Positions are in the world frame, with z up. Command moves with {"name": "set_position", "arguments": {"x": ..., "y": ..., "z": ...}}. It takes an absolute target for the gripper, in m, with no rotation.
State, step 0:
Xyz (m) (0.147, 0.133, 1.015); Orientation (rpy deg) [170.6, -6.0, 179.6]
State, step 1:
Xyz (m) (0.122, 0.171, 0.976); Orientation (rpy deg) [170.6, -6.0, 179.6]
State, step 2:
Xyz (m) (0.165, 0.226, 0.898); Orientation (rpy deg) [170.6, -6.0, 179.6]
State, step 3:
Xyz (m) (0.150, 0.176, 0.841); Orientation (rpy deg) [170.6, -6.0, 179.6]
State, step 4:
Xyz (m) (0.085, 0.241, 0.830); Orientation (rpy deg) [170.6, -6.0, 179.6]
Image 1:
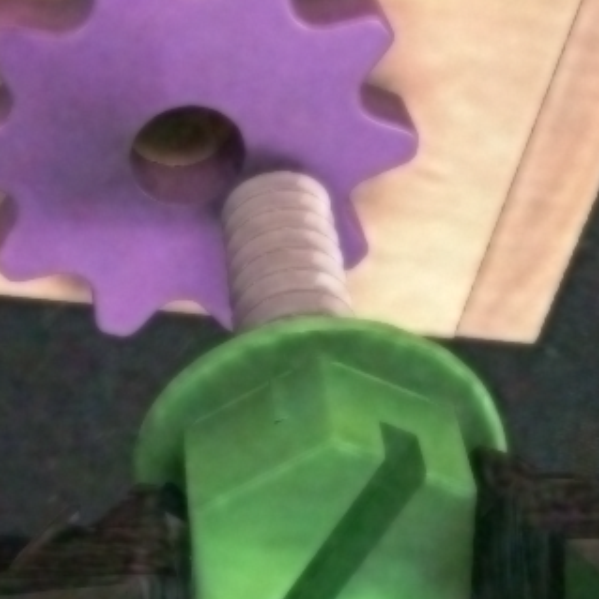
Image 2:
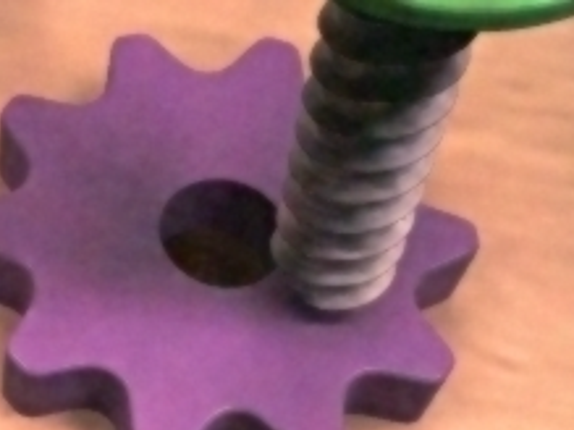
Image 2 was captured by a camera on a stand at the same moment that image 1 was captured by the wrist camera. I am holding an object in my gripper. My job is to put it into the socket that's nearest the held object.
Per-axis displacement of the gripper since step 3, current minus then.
(-0.065, 0.065, -0.011)
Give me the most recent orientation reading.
[170.6, -6.0, 179.6]
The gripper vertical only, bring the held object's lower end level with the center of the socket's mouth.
{"name": "set_position", "arguments": {"x": 0.085, "y": 0.241, "z": 0.828}}
